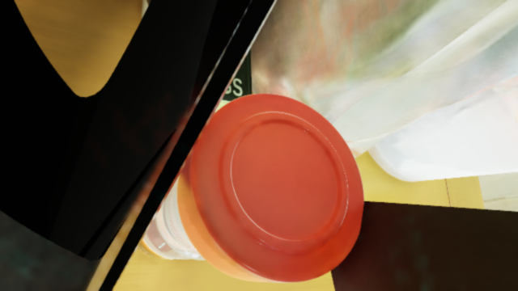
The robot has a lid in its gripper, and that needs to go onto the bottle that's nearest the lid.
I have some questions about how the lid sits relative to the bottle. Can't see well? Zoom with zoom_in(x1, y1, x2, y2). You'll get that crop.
zoom_in(110, 11, 390, 291)
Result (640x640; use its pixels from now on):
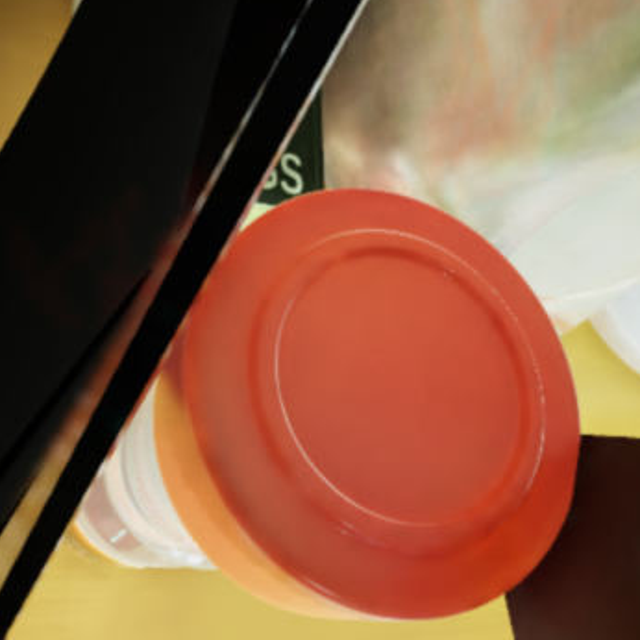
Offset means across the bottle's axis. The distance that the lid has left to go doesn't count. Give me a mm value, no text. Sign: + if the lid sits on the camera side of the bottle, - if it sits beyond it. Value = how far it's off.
9.6
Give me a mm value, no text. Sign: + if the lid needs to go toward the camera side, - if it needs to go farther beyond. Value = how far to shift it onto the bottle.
-9.6
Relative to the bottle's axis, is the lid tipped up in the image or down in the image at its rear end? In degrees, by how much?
7 deg up
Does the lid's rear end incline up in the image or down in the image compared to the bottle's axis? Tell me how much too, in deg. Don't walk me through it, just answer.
7 deg up
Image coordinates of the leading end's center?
(334, 422)
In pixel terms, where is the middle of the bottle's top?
(256, 440)
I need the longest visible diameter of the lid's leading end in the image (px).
370
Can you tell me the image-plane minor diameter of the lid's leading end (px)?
325
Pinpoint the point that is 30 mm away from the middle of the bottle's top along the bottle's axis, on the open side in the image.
(325, 420)
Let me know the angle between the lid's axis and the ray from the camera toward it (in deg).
29
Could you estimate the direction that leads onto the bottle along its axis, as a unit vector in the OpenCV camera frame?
[-0.48, 0.26, 0.84]
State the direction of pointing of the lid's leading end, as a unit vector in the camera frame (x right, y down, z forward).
[-0.42, 0.37, 0.83]
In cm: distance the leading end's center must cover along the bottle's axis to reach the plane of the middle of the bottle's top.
5.00 cm
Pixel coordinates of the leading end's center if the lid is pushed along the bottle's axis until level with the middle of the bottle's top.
(213, 456)
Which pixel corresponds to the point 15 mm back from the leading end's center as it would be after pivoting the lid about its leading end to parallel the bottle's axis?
(391, 406)
